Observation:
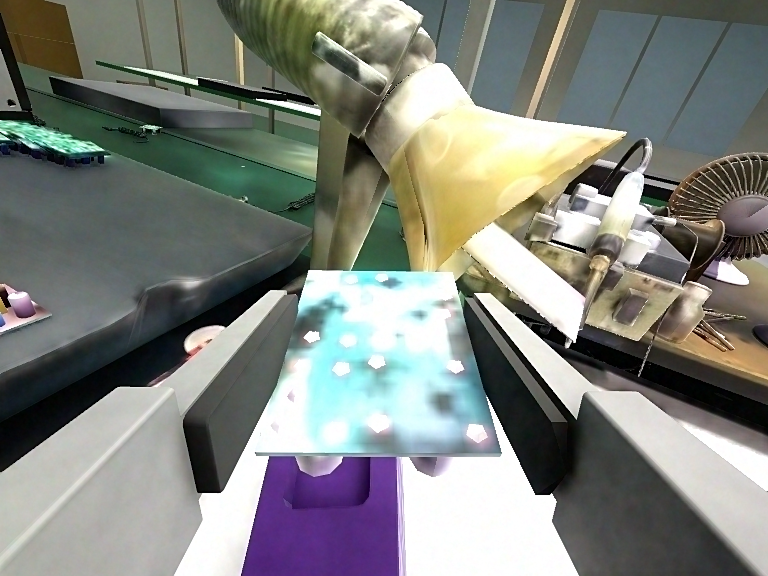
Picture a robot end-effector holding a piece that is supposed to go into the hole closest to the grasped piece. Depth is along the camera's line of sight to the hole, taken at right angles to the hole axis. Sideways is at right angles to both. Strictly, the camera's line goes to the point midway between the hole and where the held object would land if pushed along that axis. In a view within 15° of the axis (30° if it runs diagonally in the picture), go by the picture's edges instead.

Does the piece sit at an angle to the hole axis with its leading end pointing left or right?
left
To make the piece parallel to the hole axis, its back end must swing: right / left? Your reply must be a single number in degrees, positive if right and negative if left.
-10
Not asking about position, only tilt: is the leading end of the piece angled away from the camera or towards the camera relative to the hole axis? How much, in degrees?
1° towards
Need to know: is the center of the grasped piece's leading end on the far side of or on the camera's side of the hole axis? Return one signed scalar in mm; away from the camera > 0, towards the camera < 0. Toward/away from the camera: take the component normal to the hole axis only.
-26
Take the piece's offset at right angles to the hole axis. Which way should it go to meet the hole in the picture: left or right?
Left
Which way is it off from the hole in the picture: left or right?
Right
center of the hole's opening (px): (331, 443)
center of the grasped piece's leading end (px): (378, 381)
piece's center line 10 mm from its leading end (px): (378, 357)
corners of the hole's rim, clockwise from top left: (302, 395), (372, 390), (369, 506), (280, 509)
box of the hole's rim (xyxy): [280, 390, 372, 509]
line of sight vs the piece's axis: 35°
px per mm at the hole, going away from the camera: 2.1
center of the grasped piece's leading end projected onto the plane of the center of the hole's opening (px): (403, 469)
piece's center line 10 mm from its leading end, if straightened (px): (372, 360)
